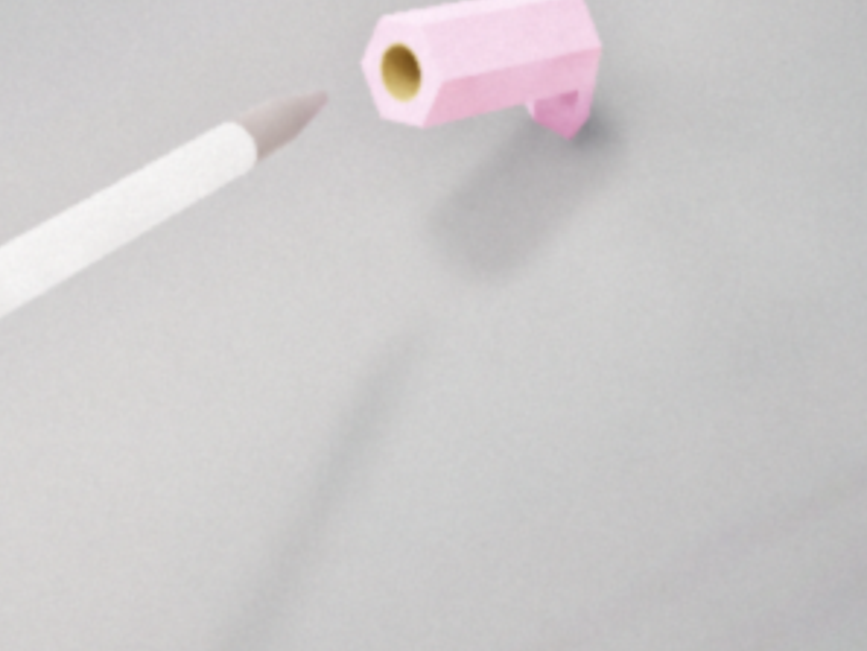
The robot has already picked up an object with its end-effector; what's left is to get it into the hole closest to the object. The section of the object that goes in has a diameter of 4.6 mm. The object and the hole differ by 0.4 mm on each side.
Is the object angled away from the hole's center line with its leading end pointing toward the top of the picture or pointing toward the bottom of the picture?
up

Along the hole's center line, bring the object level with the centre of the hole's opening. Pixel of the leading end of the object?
(413, 76)

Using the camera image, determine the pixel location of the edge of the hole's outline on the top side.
(395, 44)

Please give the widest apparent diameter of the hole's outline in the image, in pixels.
56 px

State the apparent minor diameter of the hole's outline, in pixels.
37 px

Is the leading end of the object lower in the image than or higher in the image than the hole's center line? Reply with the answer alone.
lower

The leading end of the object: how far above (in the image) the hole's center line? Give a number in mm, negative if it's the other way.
-0.6

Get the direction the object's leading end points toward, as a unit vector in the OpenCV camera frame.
[0.56, -0.42, 0.72]

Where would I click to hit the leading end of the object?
(324, 95)

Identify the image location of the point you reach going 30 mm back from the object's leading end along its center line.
(109, 219)

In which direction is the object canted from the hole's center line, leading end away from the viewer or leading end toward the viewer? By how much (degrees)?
away, 9 deg

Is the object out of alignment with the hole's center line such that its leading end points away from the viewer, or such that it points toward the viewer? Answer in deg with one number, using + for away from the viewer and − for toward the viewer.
9

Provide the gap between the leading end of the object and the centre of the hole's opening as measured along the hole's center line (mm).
11.5 mm

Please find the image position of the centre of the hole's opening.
(400, 72)

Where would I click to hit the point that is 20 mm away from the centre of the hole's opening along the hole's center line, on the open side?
(241, 106)

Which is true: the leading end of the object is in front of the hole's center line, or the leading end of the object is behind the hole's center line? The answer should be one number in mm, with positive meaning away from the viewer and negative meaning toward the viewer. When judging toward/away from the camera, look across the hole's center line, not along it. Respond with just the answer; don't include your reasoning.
-1.6
